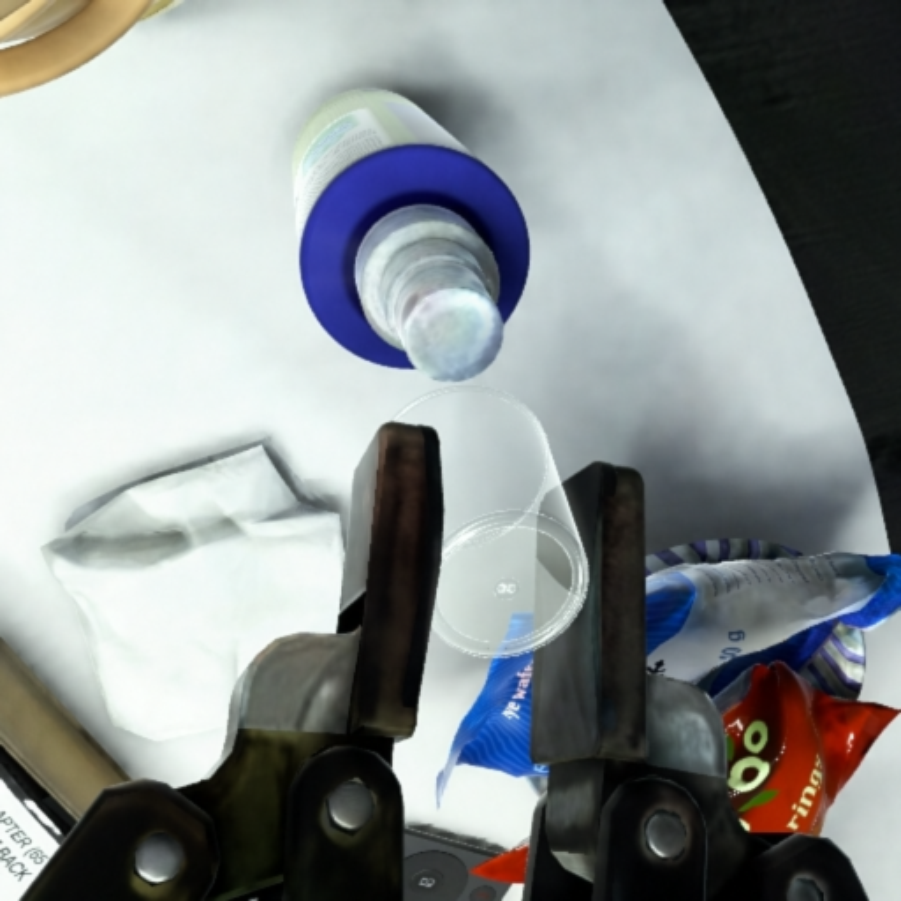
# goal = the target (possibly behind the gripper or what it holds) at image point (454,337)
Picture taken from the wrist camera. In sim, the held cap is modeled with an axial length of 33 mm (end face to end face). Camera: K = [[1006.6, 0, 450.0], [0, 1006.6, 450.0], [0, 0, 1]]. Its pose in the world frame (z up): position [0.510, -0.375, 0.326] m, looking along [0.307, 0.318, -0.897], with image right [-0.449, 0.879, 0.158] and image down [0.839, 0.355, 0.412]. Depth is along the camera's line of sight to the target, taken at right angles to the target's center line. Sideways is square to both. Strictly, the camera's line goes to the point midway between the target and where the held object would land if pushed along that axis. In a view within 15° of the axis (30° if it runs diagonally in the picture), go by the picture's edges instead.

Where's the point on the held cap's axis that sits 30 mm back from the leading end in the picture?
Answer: (502, 576)

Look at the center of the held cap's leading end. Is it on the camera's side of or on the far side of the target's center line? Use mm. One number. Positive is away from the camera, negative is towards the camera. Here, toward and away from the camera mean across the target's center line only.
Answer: +8.3

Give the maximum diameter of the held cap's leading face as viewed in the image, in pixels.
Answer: 183 px

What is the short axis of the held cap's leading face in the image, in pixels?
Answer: 161 px

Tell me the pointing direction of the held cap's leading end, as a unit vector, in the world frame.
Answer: [-0.01, -0.01, -1.00]

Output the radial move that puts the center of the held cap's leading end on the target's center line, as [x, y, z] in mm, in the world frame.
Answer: [-11.3, -1.2, 0.0]

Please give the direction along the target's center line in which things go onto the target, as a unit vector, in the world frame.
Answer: [0.00, 0.00, -1.00]

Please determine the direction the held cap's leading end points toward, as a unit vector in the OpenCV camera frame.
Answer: [-0.16, -0.42, 0.89]

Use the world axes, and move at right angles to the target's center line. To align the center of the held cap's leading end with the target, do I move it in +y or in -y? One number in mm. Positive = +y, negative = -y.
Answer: -1.2

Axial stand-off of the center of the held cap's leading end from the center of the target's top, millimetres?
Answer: 30.1 mm

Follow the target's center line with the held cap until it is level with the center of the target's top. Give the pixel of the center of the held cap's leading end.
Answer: (431, 395)

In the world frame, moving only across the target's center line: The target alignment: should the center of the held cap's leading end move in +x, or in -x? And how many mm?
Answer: -x, 11.3 mm

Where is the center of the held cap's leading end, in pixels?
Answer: (460, 469)
